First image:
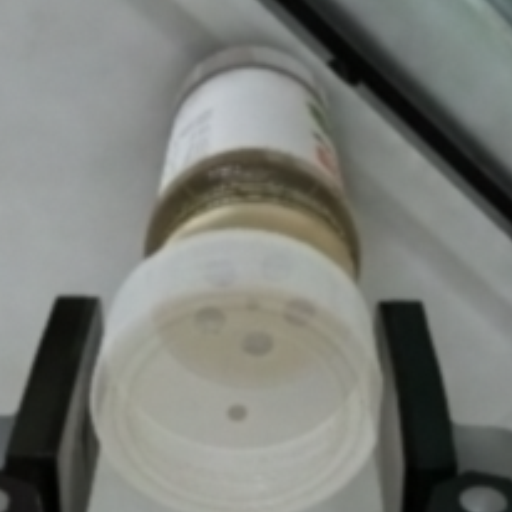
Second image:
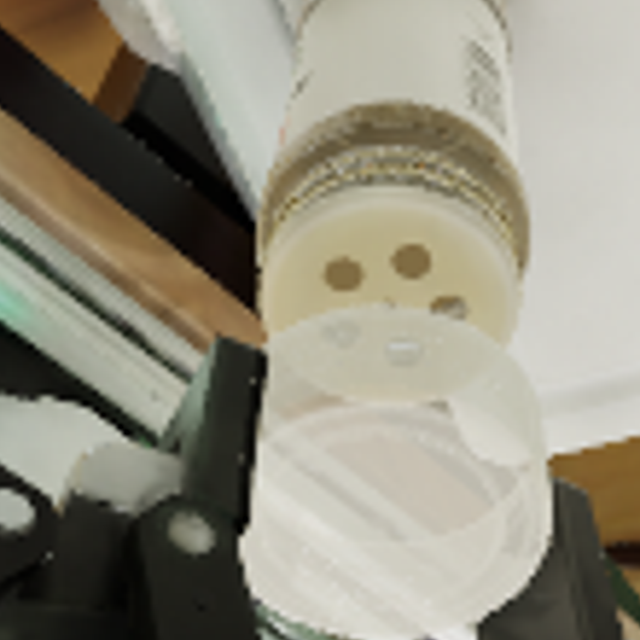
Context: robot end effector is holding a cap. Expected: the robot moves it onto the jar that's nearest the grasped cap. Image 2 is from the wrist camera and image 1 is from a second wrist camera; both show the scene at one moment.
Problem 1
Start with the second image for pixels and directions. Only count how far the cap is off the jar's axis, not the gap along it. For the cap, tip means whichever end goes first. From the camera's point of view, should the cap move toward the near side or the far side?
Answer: Toward the near side.

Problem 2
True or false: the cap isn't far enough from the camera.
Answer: False

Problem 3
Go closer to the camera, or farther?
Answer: Closer.
